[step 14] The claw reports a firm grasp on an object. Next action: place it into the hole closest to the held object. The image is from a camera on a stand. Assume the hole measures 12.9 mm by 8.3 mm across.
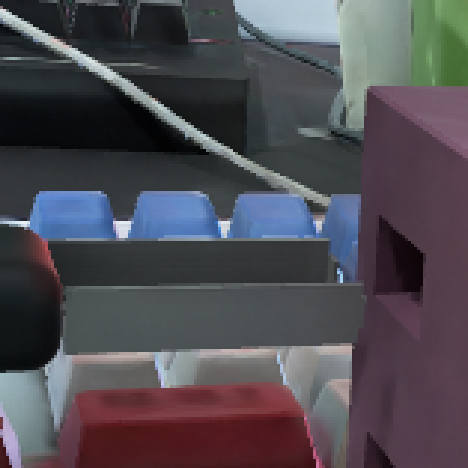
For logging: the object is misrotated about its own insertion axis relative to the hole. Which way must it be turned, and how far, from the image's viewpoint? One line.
counterclockwise 6.0 degrees
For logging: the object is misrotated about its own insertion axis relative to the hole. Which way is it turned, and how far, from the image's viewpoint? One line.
clockwise 6.0 degrees
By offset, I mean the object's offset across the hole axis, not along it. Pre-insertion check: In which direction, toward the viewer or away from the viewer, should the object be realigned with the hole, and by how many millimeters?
Toward the viewer, 2.2 mm
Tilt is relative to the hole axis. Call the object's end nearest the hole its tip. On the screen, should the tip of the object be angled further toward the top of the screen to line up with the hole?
Yes
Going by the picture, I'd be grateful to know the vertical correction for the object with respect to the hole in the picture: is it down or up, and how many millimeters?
Up, 1.1 mm
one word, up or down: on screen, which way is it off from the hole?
down
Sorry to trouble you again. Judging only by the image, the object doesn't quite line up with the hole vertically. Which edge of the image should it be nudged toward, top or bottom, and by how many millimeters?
Top, 1.1 mm
